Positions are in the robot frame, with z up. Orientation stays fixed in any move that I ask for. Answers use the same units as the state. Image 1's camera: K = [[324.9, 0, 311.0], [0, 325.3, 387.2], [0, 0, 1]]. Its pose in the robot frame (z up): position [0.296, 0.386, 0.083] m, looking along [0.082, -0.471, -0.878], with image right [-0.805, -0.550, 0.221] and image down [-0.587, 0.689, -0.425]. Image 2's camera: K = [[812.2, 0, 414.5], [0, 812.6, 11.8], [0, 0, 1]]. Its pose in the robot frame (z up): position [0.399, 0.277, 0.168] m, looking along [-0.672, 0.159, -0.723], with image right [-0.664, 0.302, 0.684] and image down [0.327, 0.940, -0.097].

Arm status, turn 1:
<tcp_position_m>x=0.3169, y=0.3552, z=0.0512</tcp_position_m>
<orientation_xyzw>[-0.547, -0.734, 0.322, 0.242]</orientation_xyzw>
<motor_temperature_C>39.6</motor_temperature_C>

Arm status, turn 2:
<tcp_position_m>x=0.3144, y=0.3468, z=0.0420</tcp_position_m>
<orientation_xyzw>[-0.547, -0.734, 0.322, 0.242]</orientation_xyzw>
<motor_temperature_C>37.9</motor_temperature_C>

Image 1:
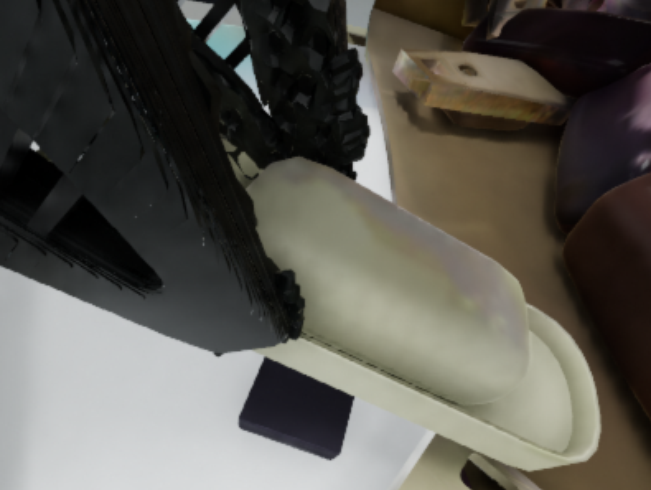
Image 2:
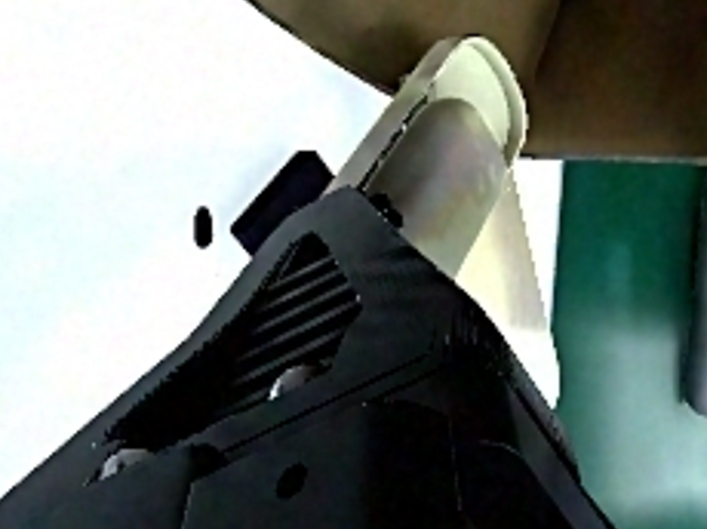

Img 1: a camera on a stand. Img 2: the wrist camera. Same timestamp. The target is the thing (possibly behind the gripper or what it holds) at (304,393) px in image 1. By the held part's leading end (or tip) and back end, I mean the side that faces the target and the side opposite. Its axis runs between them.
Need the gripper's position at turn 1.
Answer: x=0.3169, y=0.3552, z=0.0512
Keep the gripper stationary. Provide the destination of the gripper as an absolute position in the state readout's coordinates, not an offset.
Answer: x=0.3144, y=0.3468, z=0.0420
